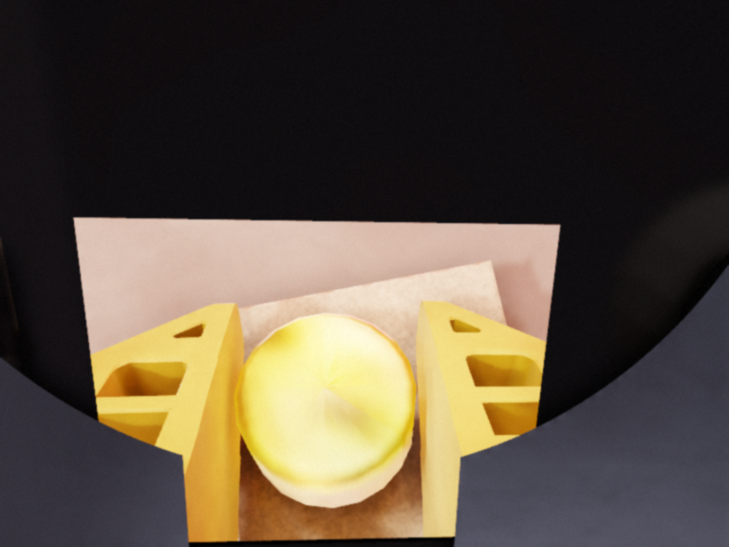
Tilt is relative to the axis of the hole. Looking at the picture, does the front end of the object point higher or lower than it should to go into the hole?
lower
